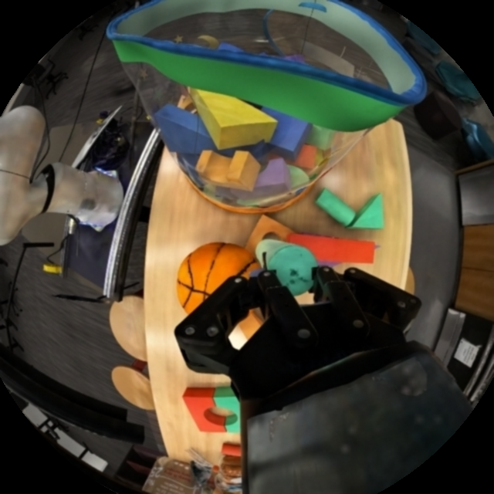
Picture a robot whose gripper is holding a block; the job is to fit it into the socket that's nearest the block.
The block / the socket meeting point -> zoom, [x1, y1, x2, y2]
[210, 200, 310, 300]
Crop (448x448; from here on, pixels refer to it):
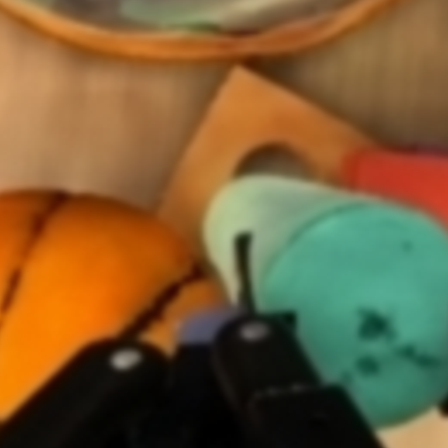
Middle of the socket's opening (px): x=277, y=192
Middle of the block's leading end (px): x=259, y=230
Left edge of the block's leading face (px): x=203, y=230
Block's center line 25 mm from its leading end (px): x=268, y=237
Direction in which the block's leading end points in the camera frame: [-0.01, -0.06, 1.00]

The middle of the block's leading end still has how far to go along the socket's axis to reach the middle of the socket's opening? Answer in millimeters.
Can't tell exactly when looking along the axis: probably 22 to 57 mm. A look from the side would help.
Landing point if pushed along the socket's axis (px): x=251, y=224

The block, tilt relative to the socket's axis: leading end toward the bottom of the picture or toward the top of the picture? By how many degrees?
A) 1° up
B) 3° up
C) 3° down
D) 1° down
B

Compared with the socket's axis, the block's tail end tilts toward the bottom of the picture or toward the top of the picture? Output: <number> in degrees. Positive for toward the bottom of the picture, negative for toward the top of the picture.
3

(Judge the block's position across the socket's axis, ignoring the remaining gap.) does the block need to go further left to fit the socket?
no

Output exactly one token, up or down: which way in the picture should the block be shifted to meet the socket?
up

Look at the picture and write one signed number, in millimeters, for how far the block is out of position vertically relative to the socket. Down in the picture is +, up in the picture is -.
+12.8 mm

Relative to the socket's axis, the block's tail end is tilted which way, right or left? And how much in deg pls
Right, 3°

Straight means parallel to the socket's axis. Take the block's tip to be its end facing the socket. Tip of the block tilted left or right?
Left

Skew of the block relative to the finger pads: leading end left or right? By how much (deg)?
0°
